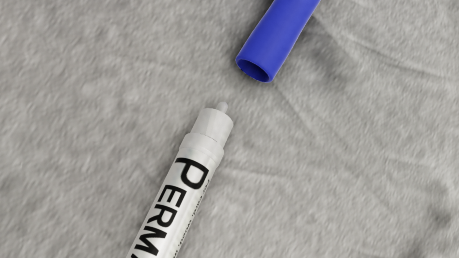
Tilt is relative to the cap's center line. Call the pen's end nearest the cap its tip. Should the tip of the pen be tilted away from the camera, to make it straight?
No

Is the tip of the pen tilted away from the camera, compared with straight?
Yes

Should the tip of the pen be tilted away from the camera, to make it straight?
No

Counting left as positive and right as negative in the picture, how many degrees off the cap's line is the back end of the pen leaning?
-6°

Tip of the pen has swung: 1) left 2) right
1

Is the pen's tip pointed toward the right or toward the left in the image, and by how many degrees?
Toward the left, 6°

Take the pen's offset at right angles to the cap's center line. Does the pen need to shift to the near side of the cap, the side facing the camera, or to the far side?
far

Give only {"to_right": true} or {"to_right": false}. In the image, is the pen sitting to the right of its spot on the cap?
{"to_right": false}

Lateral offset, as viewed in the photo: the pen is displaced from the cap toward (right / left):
Left

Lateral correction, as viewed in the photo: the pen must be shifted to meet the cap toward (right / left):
Right
